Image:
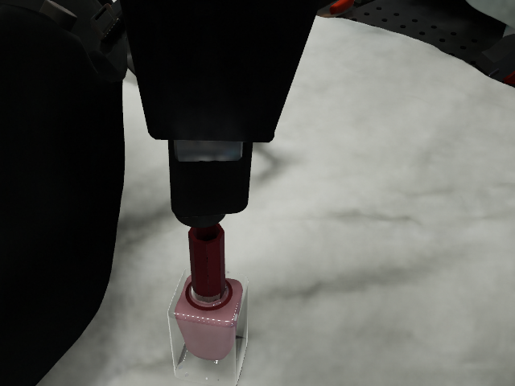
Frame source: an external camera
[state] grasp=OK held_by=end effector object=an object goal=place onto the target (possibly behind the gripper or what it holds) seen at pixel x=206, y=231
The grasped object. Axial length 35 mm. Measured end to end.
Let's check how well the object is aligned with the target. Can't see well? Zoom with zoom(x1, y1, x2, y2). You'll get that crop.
zoom(130, 170, 290, 330)
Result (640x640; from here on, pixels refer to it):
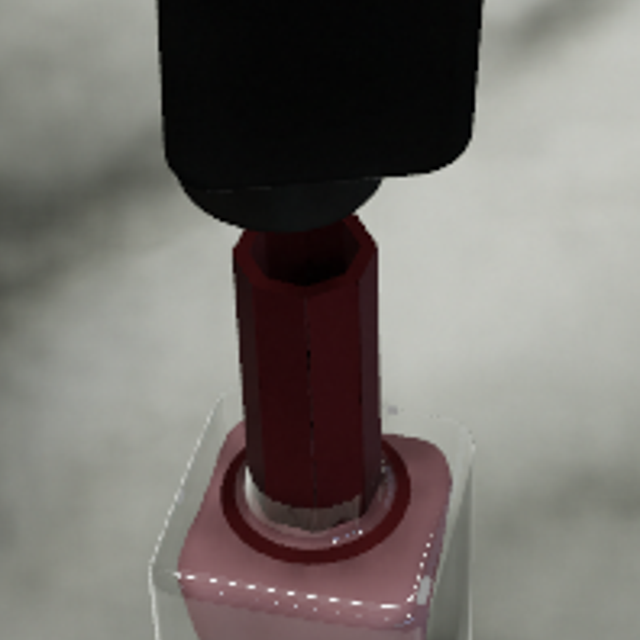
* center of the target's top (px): (304, 248)
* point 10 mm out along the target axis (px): (300, 162)
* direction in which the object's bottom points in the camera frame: [-0.04, 0.76, 0.65]
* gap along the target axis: 18 mm
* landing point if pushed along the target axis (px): (290, 319)

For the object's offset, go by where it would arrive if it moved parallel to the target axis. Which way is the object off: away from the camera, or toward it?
toward

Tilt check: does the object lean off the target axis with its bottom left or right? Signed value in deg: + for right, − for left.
-1
